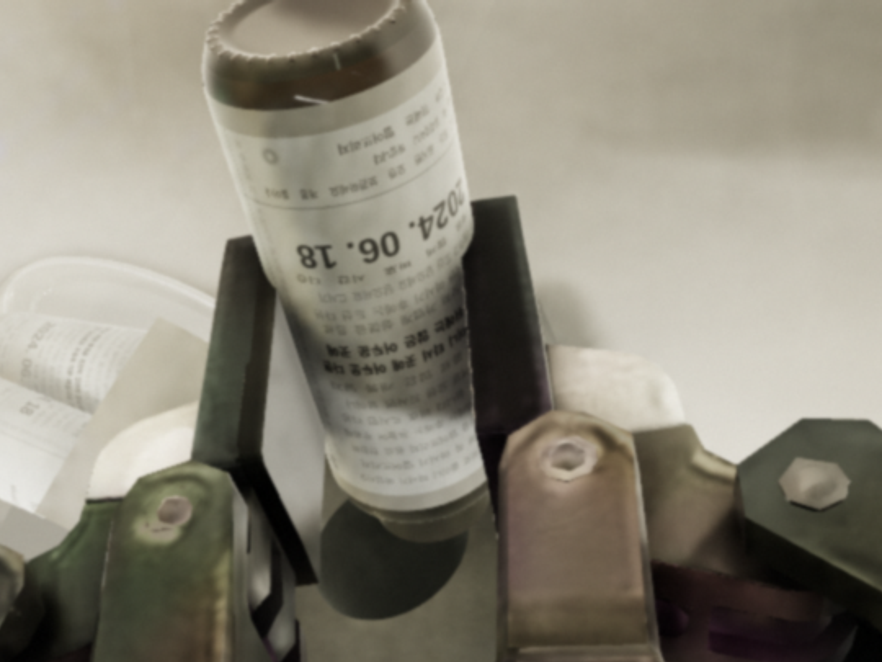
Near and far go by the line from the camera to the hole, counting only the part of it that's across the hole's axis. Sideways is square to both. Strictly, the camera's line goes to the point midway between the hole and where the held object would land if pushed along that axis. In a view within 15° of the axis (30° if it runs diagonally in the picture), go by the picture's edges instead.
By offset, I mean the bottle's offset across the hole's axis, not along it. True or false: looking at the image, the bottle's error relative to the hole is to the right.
True
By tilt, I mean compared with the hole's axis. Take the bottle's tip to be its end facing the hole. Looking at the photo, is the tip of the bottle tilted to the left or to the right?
To the left.
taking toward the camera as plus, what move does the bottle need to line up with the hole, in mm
-8.0 mm
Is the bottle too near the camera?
Yes
